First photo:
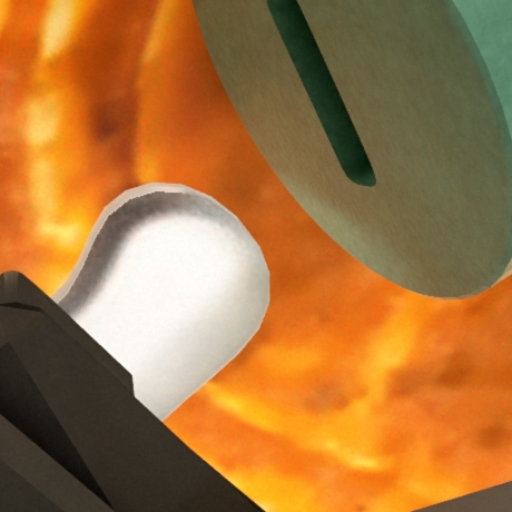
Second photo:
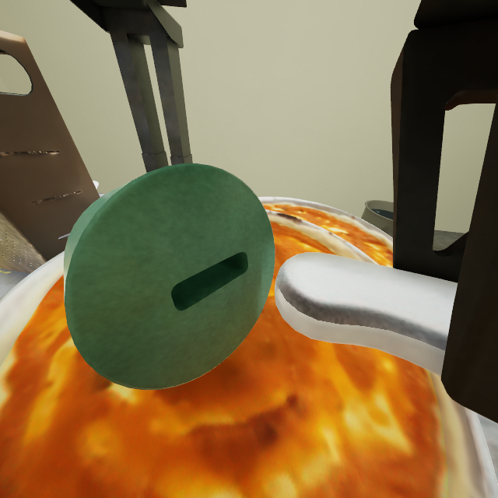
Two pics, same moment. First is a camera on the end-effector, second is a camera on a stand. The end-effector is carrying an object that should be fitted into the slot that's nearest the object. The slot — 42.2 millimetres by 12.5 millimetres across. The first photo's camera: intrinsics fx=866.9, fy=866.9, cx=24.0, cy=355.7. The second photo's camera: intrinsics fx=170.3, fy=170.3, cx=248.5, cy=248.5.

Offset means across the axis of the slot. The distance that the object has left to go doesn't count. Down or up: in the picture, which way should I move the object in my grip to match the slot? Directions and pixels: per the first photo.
up
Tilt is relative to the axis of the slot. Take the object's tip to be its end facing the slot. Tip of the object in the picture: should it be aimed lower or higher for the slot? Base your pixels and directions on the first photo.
lower
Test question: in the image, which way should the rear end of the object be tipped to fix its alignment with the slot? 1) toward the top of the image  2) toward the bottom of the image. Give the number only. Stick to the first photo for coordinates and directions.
1
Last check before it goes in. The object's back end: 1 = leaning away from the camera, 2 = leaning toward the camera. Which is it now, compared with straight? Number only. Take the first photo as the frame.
1
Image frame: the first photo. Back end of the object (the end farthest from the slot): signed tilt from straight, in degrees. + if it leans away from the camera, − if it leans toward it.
15°
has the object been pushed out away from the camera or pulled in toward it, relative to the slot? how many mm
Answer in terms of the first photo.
pushed out away from the camera, 2 mm
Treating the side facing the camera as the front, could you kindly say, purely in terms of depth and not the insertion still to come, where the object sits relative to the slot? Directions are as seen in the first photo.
Behind it
